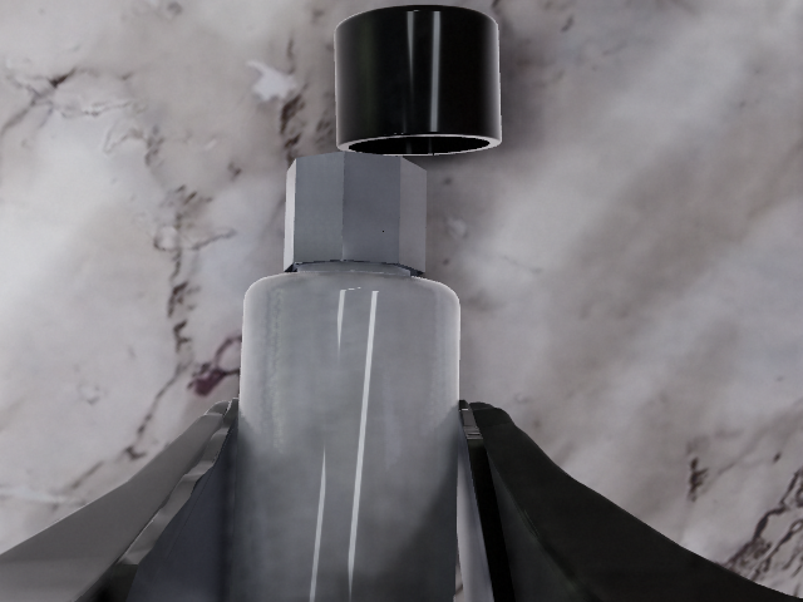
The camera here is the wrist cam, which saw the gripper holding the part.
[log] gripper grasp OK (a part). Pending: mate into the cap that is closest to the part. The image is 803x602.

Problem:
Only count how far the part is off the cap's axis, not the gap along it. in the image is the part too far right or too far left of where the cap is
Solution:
too far left
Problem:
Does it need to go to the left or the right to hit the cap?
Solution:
right
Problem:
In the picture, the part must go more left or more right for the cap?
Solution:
More right
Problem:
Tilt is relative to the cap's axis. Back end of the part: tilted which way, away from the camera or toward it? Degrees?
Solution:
Toward the camera, 10°
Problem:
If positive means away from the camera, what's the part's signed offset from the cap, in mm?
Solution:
-7.8 mm
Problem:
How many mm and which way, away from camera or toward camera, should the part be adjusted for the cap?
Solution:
7.8 mm away from the camera.
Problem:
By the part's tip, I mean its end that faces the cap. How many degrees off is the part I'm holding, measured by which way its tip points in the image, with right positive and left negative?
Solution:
3°
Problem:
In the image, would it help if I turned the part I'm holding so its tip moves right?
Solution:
No
